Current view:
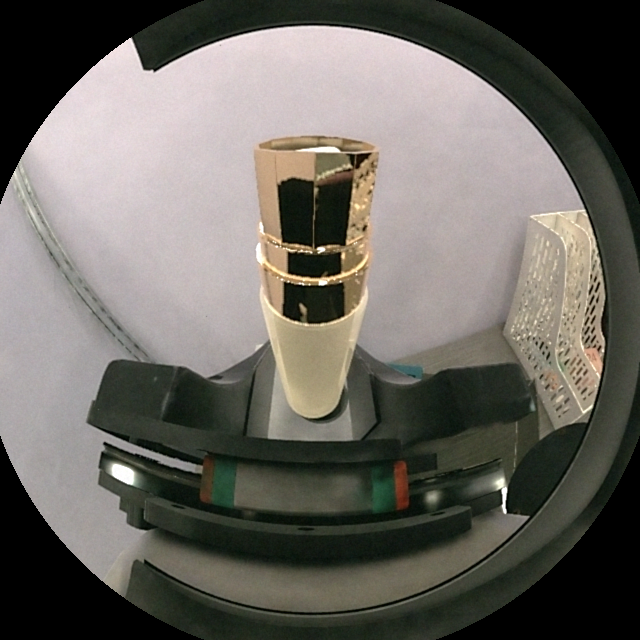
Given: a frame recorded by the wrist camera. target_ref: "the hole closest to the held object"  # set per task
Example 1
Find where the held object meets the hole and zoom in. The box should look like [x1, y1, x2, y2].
[160, 220, 430, 490]
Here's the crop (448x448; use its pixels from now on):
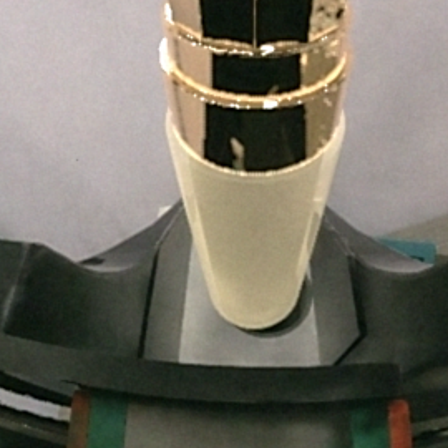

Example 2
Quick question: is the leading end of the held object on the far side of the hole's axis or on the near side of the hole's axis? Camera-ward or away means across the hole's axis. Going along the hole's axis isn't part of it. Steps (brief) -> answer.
Leading end at (254, 286), hole at (266, 293)
Gap along the axis ≈ 19.3 mm
Pushed straight in, it lands at (254, 299)
Its miss has a component of 6.3 px to the near side
Scale that way ≈ 1.81 px/mm
Offset = 6.3 / 1.81 = 3.5 mm
Answer: near side
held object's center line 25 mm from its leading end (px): (254, 265)
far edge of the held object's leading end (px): (255, 247)
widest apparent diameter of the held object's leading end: 88 px
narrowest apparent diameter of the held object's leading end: 81 px
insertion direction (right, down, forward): [-0.02, 0.61, 0.79]
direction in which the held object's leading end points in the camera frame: [-0.03, 0.62, 0.78]
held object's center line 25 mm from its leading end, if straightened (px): (253, 266)
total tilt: 1°
